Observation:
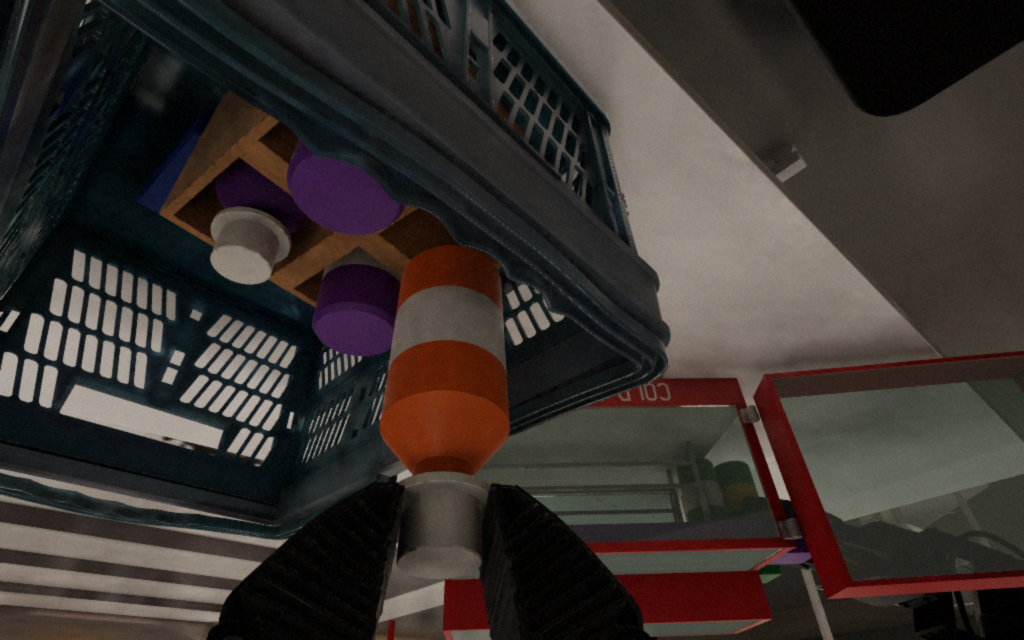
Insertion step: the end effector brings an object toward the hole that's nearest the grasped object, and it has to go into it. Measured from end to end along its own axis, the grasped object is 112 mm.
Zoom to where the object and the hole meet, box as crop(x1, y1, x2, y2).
crop(130, 40, 730, 640)
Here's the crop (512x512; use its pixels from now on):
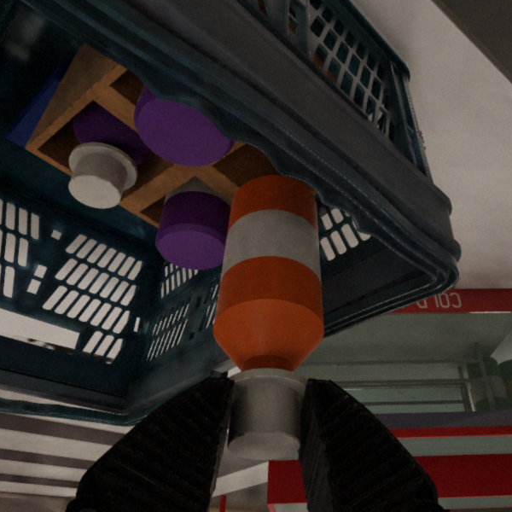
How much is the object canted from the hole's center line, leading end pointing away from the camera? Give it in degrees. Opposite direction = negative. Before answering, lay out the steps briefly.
If it were straight, the object would be seen about 47° from end-on
It's seen about 40° from end-on
Its tail end leans 47 - 40 = 7° towards the camera, so its leading end points away from the camera
Final answer: 7
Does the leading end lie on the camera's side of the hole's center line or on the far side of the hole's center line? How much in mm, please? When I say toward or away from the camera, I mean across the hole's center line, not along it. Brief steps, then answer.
Leading end at (274, 205), hole at (275, 171)
Gap along the axis ≈ 27.4 mm
Pushed straight in, it lands at (276, 166)
Its miss has a component of 4.9 px towards the camera
Scale that way ≈ 1.43 px/mm
Offset = 4.9 / 1.43 = 3.4 mm
Final answer: camera's side, 3.4 mm
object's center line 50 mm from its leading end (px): (271, 286)
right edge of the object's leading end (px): (314, 207)
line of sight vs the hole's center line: 43°
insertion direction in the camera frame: [-0.04, -0.78, 0.62]
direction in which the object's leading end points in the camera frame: [-0.05, -0.70, 0.71]
